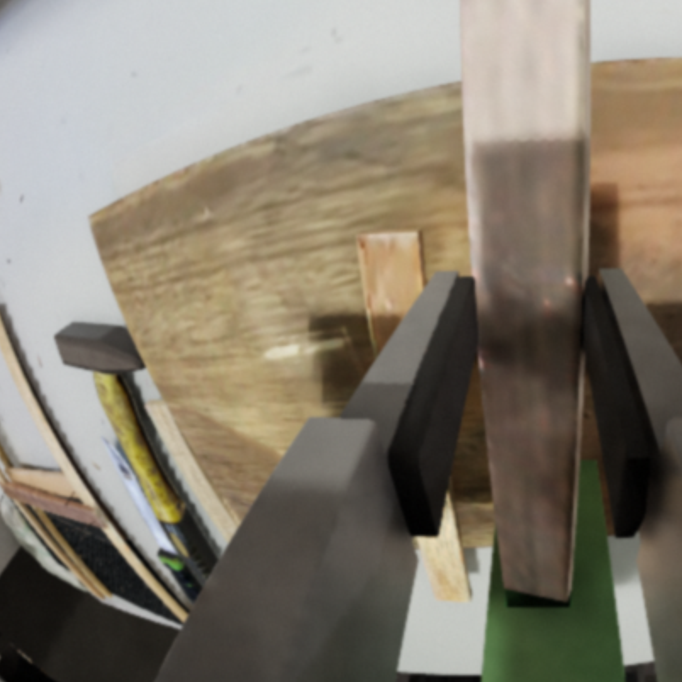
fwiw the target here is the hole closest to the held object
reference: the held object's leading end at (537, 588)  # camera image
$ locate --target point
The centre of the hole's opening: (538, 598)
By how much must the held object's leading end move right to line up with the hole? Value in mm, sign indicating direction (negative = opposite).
0

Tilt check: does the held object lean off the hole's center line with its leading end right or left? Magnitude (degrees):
Right, 1°

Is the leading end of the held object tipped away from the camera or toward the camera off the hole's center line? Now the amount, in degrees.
0°

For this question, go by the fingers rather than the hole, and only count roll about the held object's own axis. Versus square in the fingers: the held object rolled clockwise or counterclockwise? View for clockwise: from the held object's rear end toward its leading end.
Clockwise

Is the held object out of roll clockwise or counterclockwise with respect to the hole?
Clockwise

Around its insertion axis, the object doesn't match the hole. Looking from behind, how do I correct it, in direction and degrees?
Counter-clockwise by 15°

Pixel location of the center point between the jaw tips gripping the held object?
(529, 306)

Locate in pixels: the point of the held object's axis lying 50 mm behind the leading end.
(534, 473)

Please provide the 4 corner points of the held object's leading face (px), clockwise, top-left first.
(509, 574), (571, 587), (567, 602), (503, 588)

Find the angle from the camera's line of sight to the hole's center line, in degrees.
30°

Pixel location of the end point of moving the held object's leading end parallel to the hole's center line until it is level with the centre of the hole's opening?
(537, 594)
